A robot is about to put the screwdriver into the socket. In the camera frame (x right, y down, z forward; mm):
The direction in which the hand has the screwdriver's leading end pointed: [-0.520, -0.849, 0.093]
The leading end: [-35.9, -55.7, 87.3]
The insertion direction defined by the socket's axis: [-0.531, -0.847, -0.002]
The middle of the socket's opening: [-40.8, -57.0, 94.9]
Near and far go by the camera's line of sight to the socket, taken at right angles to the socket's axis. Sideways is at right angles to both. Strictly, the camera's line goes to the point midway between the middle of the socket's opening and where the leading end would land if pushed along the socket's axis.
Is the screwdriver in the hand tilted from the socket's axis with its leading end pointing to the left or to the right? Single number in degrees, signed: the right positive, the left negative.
1
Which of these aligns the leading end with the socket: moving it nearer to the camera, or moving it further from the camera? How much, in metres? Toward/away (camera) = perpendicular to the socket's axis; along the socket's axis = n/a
further, 0.008 m
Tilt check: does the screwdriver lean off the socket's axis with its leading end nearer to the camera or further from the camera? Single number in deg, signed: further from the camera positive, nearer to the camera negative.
5
